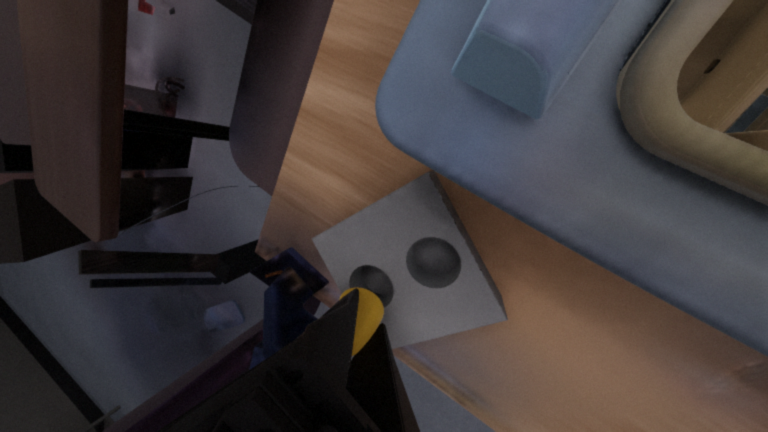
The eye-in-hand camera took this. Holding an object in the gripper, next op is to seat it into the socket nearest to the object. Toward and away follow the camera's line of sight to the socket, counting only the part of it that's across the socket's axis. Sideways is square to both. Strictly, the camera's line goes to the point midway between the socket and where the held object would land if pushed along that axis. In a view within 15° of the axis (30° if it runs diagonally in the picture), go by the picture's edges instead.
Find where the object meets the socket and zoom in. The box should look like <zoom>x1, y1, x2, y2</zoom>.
<zoom>300, 240, 440, 380</zoom>
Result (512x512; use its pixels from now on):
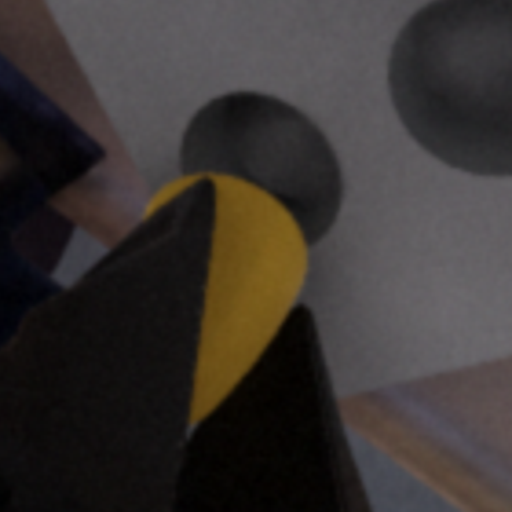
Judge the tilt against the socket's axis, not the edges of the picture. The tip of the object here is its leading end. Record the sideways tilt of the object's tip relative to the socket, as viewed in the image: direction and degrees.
Left, 10°
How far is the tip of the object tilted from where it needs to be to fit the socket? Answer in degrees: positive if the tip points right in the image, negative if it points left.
-10°
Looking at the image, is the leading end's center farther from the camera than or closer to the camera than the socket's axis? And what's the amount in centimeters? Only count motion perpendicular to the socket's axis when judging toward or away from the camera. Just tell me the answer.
1.19 cm farther
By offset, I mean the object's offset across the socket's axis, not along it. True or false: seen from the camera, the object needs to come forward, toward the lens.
True
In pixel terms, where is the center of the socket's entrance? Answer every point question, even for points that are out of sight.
(258, 174)
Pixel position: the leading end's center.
(224, 244)
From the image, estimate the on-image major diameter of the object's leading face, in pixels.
171
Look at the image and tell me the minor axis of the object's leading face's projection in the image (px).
132
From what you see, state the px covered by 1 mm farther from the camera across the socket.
4.3
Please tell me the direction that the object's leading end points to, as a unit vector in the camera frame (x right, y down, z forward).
[0.21, -0.32, 0.93]
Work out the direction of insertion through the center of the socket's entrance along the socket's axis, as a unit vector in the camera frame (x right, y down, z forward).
[0.33, -0.20, 0.92]
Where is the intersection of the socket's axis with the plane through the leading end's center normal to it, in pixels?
(243, 193)
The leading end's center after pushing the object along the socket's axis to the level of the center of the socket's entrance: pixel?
(240, 223)
